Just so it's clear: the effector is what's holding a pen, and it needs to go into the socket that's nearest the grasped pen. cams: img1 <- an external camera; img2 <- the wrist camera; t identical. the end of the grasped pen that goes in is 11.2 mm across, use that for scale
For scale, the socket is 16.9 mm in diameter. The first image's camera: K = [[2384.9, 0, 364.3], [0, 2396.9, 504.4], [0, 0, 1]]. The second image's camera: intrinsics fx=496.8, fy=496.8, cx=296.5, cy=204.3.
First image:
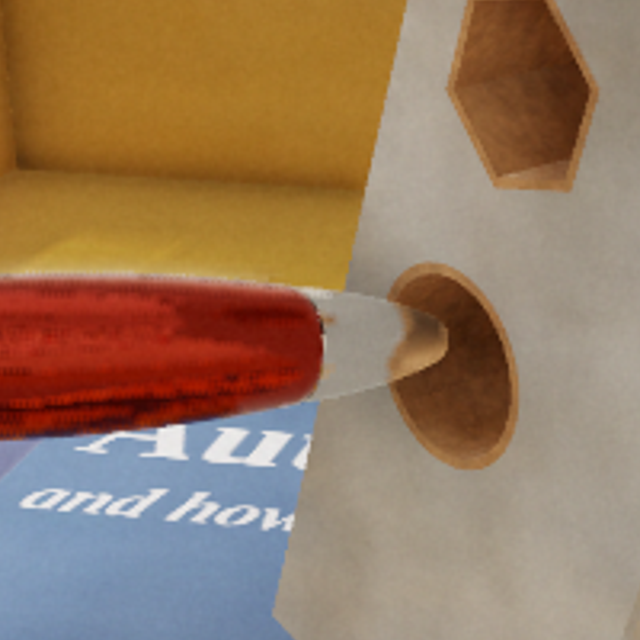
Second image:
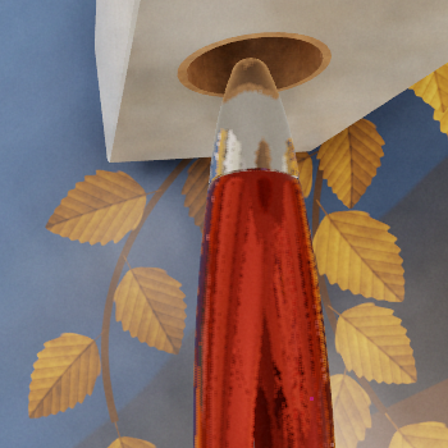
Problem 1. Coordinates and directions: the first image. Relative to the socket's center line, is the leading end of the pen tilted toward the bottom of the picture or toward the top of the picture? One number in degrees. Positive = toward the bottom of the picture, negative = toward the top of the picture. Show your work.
Leading end at (437, 339)
30 mm back along its center line: (137, 352)
If it were straight, that would be at (156, 426)
The difference has a component of 76.3 px toward the top of the picture
At about 12.35 px/mm, that's 76.3 / 12.35 = 6.2 mm
Its back end leans asin(6.2 / 30) = 12° that way, so its leading end points toward the bottom of the picture
So: +12
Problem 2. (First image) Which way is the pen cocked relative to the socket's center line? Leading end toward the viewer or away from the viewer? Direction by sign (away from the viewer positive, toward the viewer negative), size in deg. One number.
-1
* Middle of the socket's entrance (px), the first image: (447, 367)
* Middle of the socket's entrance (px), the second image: (255, 69)
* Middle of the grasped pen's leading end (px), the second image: (250, 66)
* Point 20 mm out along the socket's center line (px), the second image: (280, 229)
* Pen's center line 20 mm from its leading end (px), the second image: (256, 229)
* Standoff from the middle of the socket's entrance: 0.6 mm
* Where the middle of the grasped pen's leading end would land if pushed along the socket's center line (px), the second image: (249, 61)
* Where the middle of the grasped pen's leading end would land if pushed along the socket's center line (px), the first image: (442, 337)
